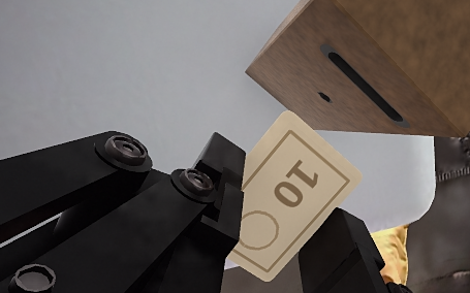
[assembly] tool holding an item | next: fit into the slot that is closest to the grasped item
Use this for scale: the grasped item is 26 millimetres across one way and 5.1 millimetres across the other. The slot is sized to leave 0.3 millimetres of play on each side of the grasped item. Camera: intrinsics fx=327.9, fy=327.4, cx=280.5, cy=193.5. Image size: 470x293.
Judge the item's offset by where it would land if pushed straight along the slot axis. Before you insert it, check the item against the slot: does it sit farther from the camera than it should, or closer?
Closer
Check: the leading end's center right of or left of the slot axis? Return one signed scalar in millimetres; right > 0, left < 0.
0.4
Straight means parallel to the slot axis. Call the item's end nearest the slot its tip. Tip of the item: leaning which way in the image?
Right
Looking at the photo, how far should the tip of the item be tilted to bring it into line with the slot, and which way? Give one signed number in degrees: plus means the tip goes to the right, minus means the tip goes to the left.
-4°
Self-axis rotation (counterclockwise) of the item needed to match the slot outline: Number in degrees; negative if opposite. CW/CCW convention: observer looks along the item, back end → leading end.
2
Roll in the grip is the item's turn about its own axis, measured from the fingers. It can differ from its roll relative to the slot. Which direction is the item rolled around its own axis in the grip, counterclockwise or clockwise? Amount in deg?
1° clockwise
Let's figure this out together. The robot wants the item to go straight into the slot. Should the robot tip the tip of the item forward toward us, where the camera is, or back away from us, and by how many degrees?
Back away from us, 8 degrees.
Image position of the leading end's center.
(327, 142)
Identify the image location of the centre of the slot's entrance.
(366, 88)
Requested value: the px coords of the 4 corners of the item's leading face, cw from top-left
(286, 106), (290, 108), (367, 177), (359, 171)
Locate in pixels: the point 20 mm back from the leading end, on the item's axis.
(274, 205)
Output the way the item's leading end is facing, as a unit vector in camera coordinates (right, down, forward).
[0.64, -0.75, -0.16]
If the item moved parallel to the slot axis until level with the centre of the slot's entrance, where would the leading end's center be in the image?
(375, 80)
